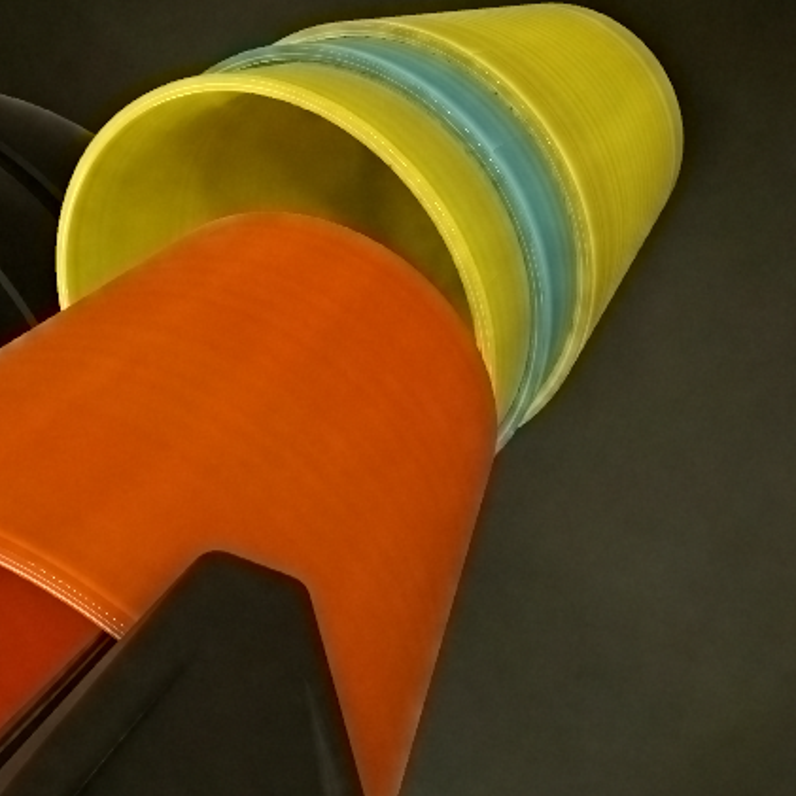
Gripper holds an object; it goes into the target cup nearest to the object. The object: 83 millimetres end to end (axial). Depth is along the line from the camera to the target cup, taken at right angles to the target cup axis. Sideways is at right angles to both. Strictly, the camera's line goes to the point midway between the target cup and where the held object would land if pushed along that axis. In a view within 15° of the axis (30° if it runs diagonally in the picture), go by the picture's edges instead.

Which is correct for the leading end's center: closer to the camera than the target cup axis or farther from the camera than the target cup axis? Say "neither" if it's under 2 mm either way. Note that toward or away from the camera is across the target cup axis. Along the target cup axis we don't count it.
Closer
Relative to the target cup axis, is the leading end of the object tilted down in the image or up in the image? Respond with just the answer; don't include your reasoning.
Up
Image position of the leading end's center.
x=314, y=381
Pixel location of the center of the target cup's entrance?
x=257, y=327
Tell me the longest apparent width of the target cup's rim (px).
482
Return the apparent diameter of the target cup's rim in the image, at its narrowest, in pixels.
371
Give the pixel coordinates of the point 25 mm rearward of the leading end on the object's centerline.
x=235, y=484
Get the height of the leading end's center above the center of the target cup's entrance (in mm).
11.5
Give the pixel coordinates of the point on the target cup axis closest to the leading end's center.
x=214, y=354
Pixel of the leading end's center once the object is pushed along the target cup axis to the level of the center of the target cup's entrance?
x=354, y=351
